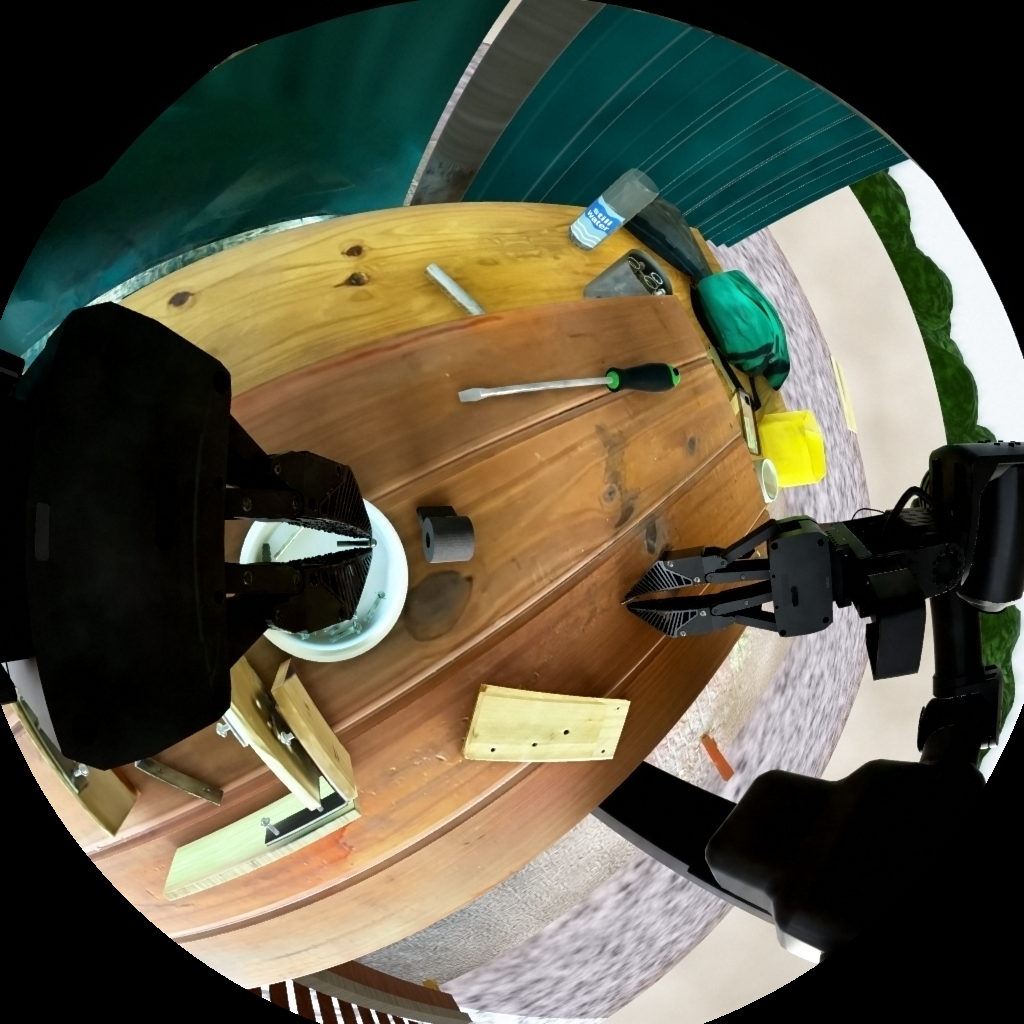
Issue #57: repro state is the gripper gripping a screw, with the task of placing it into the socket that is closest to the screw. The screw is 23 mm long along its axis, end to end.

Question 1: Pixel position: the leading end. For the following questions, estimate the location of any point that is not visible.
(376, 542)
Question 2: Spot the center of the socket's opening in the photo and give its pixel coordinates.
(427, 540)
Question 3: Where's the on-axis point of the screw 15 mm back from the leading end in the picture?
(350, 543)
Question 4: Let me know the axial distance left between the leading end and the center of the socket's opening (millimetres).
31.7
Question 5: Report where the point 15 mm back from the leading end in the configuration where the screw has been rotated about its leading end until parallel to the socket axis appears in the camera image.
(350, 543)
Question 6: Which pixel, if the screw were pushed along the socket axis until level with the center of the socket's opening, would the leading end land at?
(431, 540)
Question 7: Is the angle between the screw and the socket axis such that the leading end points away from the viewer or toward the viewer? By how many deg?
13 degrees toward
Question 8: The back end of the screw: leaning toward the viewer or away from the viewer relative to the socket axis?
away
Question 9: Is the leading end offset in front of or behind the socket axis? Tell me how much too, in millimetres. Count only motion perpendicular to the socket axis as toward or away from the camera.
Hard to tell from this view: somewhere between 11.0 mm in front and 1.0 mm in front. I'd look again from closer, or from another side.
